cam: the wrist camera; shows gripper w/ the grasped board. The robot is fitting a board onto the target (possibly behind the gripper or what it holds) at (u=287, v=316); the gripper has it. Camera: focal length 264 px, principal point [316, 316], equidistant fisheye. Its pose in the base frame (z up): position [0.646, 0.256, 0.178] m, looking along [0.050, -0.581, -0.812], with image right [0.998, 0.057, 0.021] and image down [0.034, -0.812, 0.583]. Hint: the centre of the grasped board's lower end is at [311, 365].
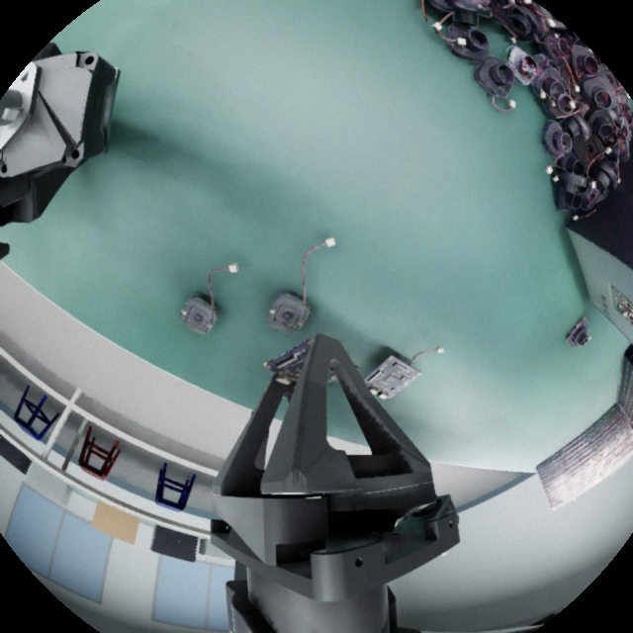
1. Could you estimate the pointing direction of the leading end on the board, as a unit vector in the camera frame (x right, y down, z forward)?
[0.02, -0.74, 0.67]
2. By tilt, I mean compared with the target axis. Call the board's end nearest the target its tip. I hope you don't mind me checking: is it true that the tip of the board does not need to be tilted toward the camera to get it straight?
Yes
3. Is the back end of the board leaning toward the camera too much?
No
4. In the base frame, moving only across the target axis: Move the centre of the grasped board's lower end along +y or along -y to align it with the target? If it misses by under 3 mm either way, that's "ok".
+y
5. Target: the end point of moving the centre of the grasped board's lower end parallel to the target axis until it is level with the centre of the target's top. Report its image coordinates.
[311, 325]
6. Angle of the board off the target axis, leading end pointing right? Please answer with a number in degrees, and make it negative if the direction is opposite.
1
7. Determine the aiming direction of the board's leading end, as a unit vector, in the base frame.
[0.03, 0.21, -0.98]
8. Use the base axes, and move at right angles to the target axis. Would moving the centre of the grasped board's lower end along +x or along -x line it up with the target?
-x
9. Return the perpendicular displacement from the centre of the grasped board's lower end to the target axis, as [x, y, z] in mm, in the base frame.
[-15.5, 6.7, 0.0]
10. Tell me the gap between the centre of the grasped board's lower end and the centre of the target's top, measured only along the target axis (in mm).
36.4 mm
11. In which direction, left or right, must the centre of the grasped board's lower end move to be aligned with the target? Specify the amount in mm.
left, 15.7 mm
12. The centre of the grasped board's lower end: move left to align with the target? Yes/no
yes
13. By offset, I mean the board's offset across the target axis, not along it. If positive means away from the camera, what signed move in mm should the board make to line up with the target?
-6.4 mm
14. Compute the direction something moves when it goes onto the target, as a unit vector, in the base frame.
[0.00, 0.00, -1.00]
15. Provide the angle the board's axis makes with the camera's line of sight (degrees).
58°
